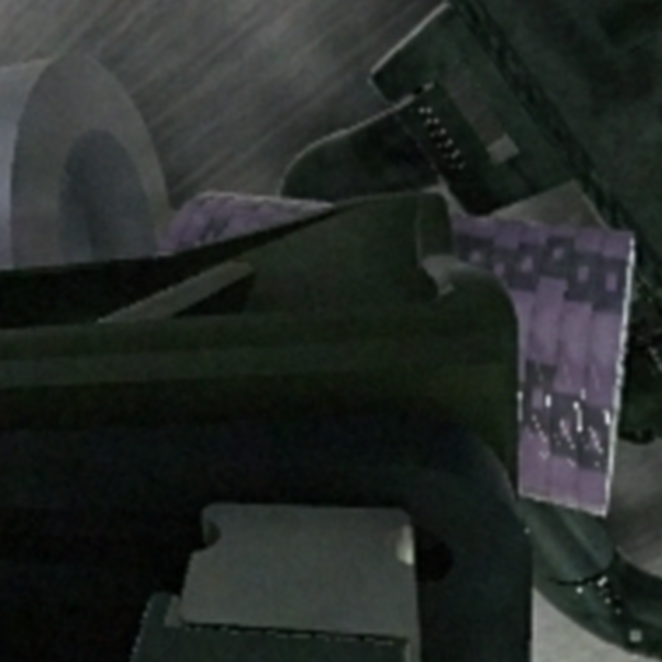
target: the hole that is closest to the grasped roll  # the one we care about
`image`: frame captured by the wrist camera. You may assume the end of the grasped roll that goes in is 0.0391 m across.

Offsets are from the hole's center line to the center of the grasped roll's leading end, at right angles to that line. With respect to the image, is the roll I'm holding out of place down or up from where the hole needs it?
down

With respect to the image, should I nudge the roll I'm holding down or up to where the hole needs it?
up

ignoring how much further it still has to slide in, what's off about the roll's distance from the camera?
it's too far

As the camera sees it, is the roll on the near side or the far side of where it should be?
the far side

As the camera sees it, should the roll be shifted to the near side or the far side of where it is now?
the near side

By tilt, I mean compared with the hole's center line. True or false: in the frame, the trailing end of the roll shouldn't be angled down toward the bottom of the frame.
True

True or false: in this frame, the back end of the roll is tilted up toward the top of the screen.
False

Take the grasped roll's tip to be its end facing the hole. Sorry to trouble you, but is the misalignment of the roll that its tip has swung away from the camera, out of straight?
Yes

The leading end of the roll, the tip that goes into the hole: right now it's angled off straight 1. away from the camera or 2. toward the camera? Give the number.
1
